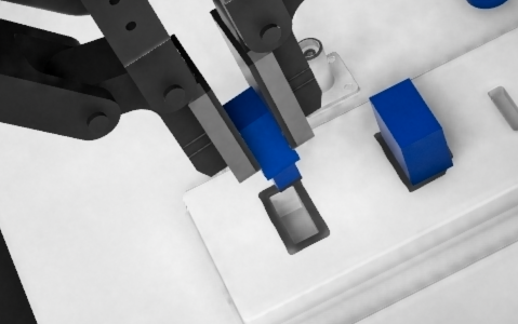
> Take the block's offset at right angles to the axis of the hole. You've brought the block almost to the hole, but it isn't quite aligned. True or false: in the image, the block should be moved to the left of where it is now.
True

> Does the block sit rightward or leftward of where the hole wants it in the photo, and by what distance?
Rightward, 0.7 mm

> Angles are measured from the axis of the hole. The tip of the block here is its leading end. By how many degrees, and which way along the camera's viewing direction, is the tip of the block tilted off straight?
6° away from the camera

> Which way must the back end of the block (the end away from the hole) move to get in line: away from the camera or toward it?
Away from the camera

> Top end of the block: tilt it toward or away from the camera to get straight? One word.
away

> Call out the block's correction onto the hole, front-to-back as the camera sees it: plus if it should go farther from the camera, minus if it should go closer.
+0.9 mm

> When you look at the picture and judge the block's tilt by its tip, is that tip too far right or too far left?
The tip is too far right.

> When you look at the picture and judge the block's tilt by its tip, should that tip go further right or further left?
The tip should go further left.

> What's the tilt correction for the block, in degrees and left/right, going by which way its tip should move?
3° left

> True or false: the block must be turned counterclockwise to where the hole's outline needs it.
False

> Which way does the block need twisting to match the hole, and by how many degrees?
Clockwise, 7°

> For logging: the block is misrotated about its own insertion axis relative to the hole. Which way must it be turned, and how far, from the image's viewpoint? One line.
clockwise 7 degrees
